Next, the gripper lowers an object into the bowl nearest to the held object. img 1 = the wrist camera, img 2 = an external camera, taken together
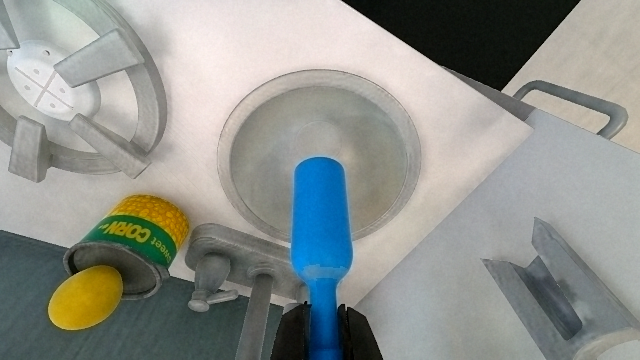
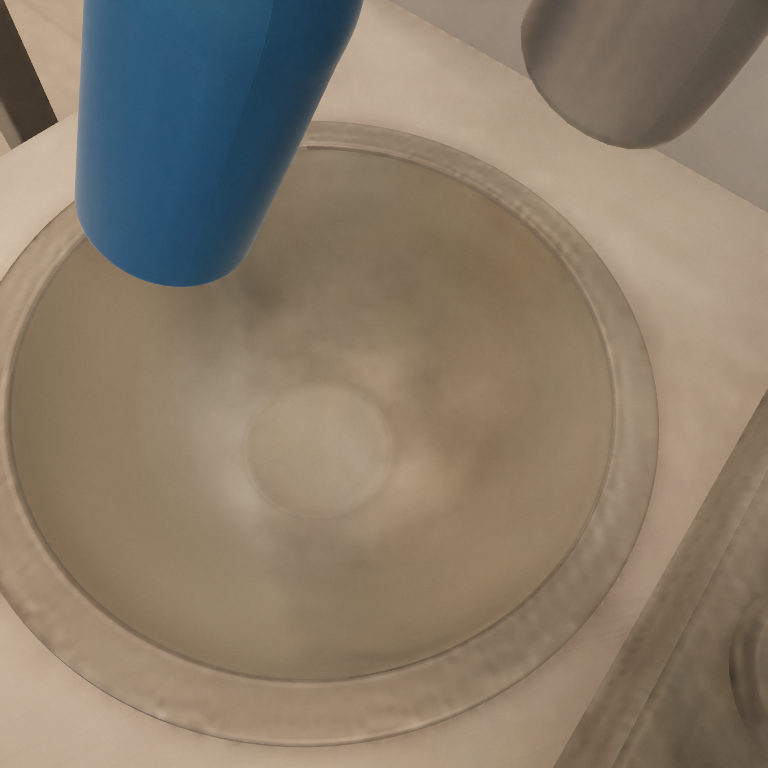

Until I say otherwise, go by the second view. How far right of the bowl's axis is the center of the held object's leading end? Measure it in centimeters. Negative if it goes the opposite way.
-2.70

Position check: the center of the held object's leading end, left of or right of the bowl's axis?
left

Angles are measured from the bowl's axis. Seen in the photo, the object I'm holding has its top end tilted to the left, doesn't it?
No

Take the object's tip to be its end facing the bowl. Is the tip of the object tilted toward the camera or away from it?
away

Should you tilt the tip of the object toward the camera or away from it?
toward

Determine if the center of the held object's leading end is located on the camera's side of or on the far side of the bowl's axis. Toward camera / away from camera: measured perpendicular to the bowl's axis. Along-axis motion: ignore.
far side

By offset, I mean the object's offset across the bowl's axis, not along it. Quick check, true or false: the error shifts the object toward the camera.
False
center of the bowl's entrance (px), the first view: [319, 177]
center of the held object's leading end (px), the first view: [319, 171]
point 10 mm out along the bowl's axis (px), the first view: [319, 183]
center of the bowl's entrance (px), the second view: [323, 354]
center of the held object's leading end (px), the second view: [167, 218]
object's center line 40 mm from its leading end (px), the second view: [212, 45]
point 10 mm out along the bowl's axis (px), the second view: [323, 332]
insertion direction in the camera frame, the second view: [-0.08, 0.47, 0.88]
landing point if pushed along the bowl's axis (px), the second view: [203, 331]
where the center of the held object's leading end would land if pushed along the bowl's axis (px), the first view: [318, 144]

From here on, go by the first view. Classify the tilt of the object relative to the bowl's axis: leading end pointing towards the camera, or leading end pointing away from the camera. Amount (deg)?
towards, 21 deg

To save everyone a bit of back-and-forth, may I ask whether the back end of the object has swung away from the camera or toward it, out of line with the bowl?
Away
